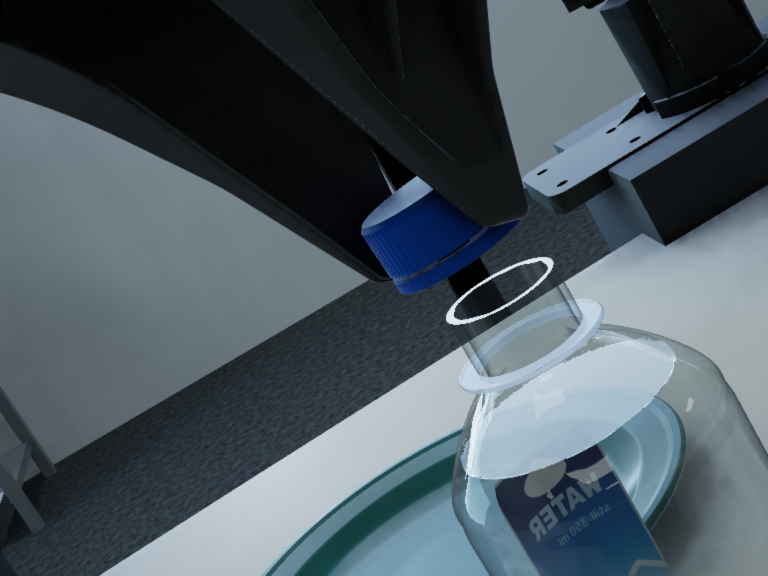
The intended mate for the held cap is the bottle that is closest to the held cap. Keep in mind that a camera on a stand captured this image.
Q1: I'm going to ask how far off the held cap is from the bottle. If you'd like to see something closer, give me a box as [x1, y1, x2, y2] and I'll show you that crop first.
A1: [340, 120, 630, 410]
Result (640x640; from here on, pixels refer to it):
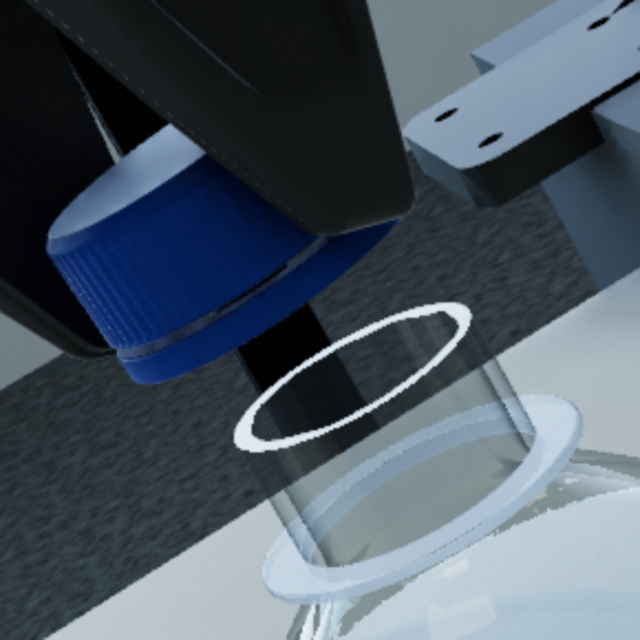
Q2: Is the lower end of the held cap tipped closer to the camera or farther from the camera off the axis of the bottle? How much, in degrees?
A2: 3.2° closer
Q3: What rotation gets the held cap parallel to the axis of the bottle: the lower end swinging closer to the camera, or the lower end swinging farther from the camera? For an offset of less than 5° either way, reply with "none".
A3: none
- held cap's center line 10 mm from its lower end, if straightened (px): (219, 188)
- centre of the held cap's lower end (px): (274, 284)
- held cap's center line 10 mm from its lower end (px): (210, 193)
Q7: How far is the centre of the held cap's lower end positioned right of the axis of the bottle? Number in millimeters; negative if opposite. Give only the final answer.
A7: -1.9
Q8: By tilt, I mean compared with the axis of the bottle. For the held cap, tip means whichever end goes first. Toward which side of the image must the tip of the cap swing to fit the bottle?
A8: Left
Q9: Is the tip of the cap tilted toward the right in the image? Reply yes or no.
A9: yes
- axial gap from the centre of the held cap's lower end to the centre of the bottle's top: 10.2 mm
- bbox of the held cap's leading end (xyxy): [134, 184, 415, 385]
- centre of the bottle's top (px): (351, 376)
